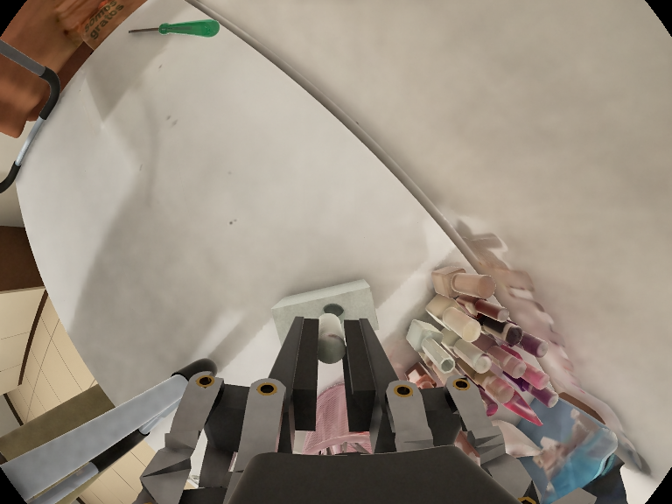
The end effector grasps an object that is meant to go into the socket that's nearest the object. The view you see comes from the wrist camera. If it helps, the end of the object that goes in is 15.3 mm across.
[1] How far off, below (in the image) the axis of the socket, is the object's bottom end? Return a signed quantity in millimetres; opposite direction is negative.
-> 0.2
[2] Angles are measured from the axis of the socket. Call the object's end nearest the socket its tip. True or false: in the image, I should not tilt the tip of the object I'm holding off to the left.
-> True
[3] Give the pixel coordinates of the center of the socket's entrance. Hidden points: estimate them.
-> [332, 315]
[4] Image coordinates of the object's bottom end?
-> [328, 324]
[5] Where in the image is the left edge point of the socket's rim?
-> [320, 315]
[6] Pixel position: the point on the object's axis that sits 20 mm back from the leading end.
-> [329, 332]
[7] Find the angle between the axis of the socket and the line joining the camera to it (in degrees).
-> 13
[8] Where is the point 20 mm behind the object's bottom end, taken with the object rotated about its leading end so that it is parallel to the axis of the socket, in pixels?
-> [327, 333]
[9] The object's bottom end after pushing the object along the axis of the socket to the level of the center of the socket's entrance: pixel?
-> [329, 315]
